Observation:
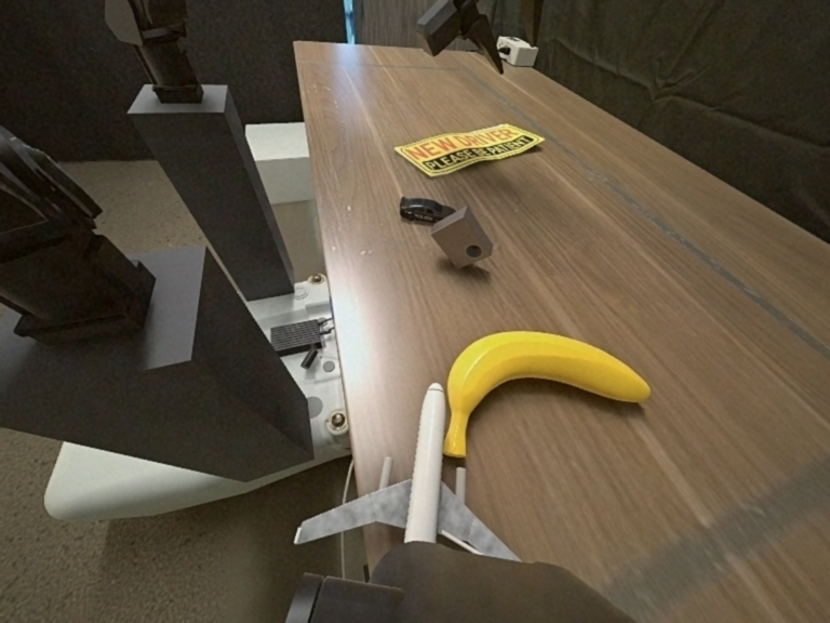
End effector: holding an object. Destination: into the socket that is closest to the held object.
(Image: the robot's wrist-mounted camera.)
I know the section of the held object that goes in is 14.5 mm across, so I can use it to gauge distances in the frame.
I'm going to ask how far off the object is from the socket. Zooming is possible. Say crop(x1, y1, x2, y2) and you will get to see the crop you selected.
crop(290, 170, 600, 480)
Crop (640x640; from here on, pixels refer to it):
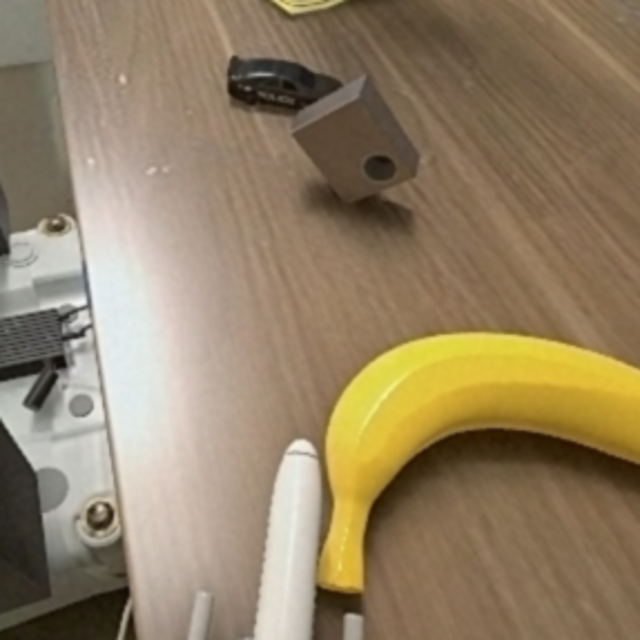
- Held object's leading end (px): [303, 439]
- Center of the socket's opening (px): [379, 168]
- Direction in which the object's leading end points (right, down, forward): [0.14, -0.82, 0.55]
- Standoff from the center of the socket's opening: 151.1 mm
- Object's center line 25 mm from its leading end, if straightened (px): [282, 515]
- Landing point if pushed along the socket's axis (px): [381, 156]
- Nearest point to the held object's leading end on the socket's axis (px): [302, 448]
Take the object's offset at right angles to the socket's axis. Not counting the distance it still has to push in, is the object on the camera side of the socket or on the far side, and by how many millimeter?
On the camera side, 7.3 mm.
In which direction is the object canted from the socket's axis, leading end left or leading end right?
Left
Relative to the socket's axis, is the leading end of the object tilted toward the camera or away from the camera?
Toward
